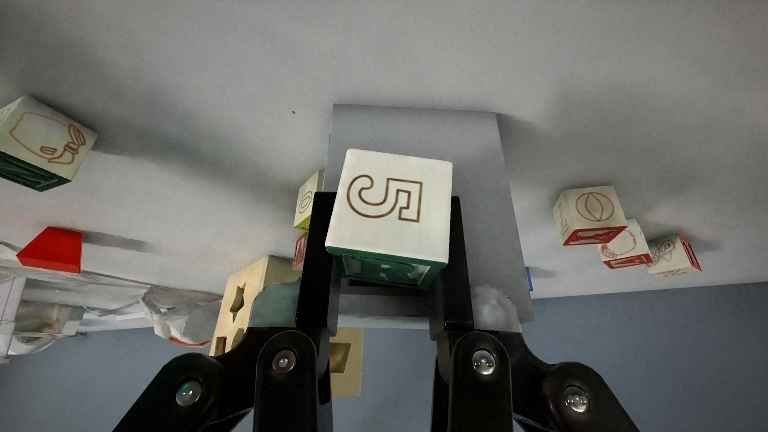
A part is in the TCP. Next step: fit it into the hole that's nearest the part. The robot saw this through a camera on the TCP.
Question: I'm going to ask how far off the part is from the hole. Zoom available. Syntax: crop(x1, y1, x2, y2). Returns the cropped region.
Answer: crop(270, 150, 450, 330)
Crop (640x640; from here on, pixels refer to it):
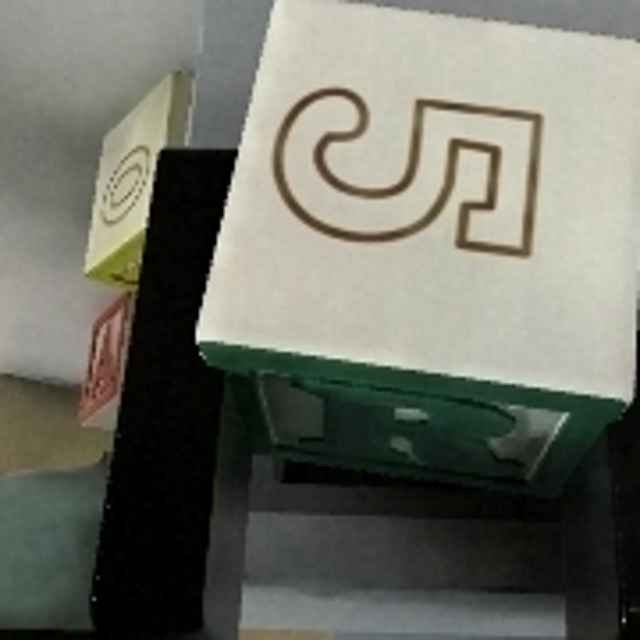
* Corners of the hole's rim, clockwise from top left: (293, 199), (577, 211), (593, 494), (271, 483)

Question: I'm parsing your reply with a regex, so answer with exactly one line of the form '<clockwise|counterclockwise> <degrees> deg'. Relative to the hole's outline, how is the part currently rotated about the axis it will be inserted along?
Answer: clockwise 7 deg

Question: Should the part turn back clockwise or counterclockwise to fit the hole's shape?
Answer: counterclockwise

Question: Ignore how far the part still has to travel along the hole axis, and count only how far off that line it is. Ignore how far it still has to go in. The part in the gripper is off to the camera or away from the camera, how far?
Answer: To the camera, 1 mm.

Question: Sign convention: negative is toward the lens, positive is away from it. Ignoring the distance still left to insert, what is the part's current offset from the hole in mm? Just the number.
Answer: -1
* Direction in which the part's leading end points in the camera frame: [-0.03, 0.44, 0.90]
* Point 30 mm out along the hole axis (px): (463, 201)
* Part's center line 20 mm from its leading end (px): (430, 238)

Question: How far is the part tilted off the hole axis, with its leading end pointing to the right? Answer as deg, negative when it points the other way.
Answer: 1

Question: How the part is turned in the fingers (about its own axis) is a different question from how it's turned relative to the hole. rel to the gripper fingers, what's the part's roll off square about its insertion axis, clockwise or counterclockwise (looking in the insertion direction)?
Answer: clockwise
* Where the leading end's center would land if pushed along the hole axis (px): (415, 345)
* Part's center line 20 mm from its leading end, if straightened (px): (433, 236)
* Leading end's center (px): (418, 326)
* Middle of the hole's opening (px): (434, 338)

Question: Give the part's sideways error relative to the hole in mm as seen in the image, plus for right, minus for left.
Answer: -2 mm
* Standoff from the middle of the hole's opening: 5 mm
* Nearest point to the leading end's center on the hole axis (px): (438, 319)
